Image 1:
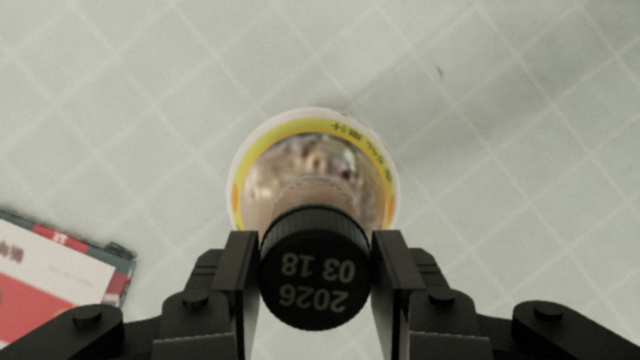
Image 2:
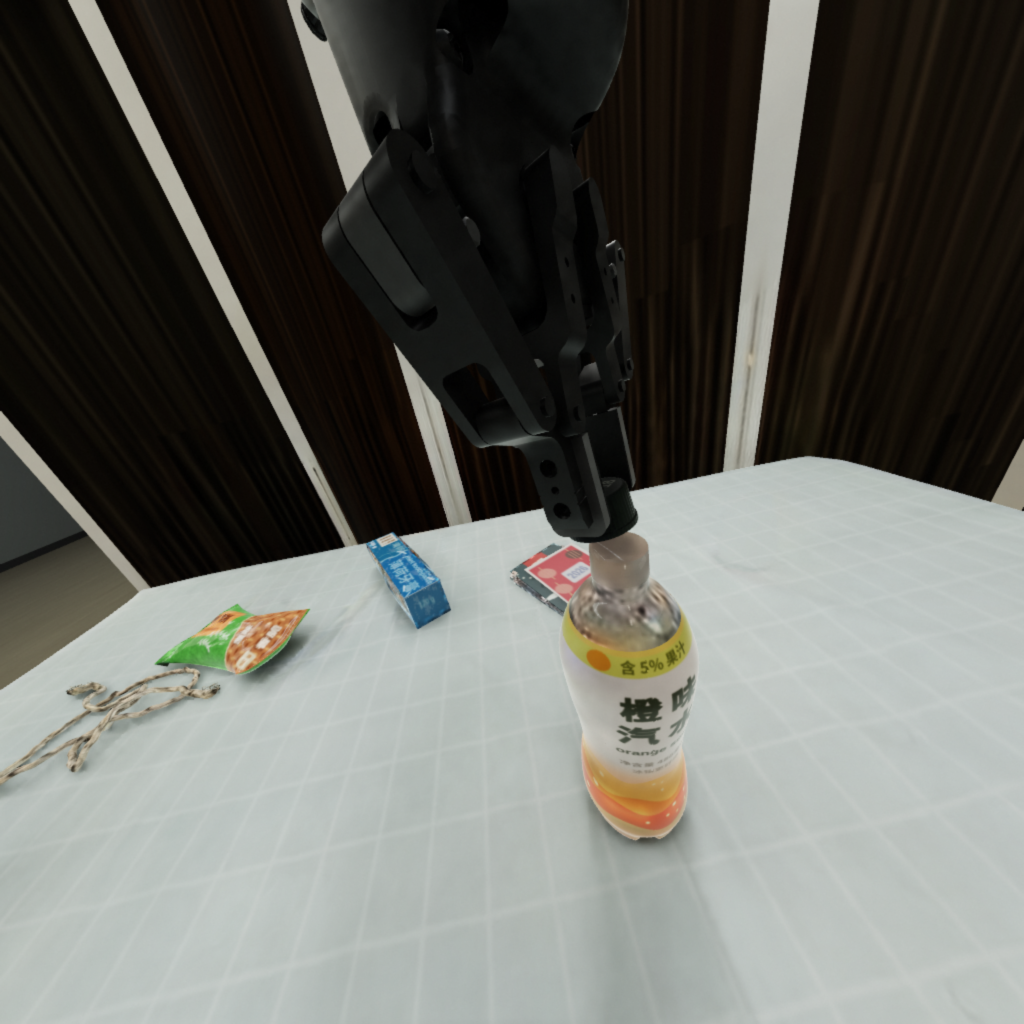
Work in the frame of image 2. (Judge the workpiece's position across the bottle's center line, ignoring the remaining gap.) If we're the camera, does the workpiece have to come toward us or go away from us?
toward us

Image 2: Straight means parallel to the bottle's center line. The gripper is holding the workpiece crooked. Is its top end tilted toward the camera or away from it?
away

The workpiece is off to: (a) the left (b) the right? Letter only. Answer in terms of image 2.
a

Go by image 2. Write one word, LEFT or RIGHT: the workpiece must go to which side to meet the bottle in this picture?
RIGHT

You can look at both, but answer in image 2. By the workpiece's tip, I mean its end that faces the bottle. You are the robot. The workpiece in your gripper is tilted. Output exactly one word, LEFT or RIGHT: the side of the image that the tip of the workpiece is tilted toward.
RIGHT

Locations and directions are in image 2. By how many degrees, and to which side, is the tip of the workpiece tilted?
11° to the right

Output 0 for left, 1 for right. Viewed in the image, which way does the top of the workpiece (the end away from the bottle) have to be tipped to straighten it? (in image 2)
1
